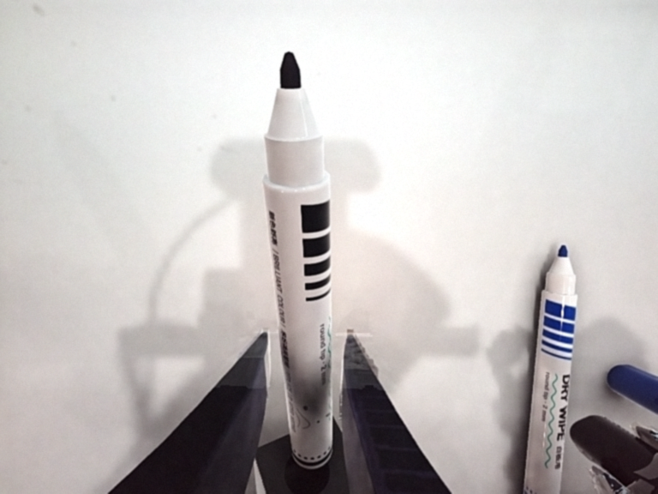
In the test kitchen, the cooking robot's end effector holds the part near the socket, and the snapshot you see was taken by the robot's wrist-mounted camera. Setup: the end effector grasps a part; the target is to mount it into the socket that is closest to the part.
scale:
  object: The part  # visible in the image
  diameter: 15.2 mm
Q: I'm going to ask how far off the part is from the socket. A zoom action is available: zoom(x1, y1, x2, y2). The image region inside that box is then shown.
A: zoom(210, 294, 410, 494)
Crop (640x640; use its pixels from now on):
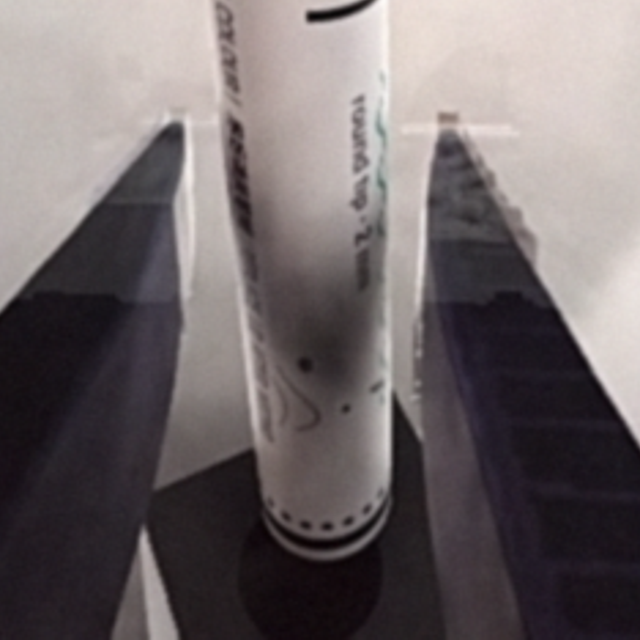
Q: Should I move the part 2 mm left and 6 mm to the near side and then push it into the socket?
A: No. Swing the part's rear end 3 degrees right, pivoting on its leading end. Then make that move, and push it straight in.
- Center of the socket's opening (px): [310, 569]
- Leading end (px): [327, 513]
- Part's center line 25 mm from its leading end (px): [320, 389]
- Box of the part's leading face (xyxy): [275, 462, 379, 569]
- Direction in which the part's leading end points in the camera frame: [0.01, 0.85, 0.53]
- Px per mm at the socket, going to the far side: 9.1
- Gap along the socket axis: 1 mm
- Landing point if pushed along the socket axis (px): [327, 519]
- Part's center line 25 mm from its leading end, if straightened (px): [333, 384]
